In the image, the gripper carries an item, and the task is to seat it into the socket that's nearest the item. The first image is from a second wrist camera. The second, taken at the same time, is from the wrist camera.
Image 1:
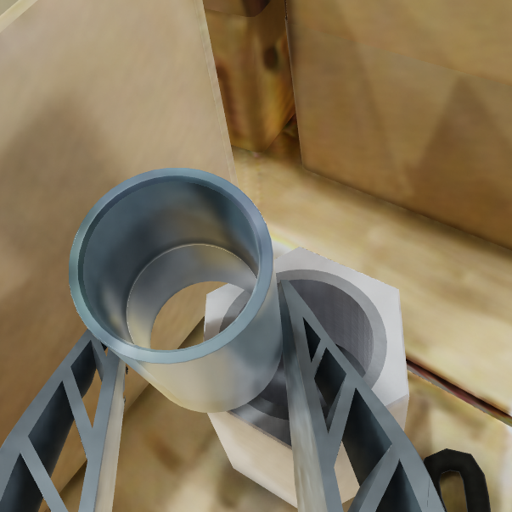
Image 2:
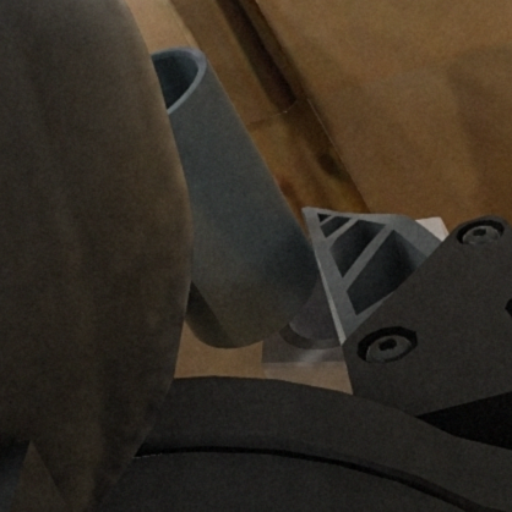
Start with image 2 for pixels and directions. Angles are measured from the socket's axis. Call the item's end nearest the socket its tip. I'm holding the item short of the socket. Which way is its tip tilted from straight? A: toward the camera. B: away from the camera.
B
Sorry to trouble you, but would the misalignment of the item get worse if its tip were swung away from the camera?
Yes
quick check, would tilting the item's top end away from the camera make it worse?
no
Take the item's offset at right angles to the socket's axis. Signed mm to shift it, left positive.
-17.5 mm
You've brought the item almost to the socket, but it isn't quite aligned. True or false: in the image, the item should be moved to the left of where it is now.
False
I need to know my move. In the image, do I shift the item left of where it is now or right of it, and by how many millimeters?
Right of it, 17.5 mm
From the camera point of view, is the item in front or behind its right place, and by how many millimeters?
In front, 1.1 mm
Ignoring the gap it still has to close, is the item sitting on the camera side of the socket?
Yes
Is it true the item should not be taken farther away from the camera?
No
